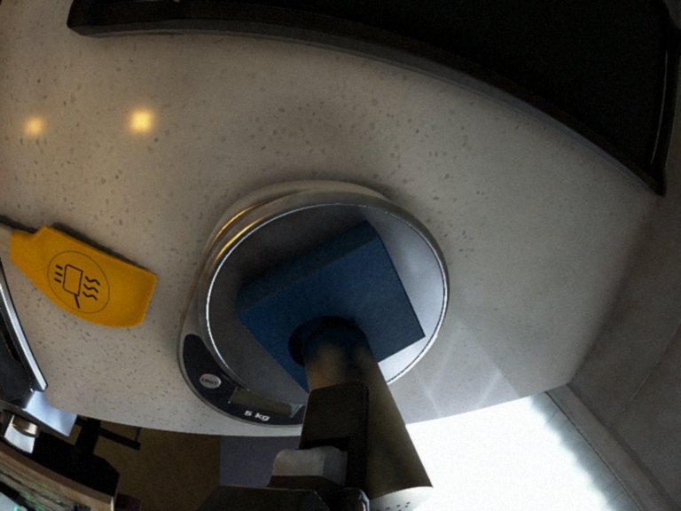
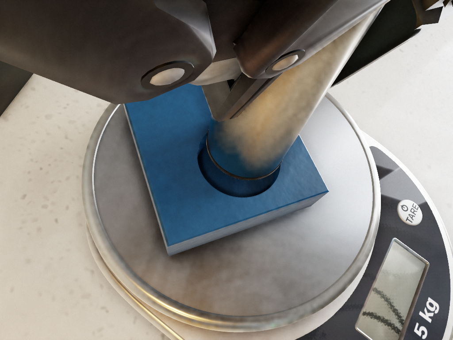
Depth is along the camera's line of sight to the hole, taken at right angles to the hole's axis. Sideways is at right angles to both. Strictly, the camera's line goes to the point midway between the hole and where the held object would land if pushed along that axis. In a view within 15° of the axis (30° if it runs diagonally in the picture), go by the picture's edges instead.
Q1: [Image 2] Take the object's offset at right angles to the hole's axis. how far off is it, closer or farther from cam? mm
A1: farther, 5.3 mm

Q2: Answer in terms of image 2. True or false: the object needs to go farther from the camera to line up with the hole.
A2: False
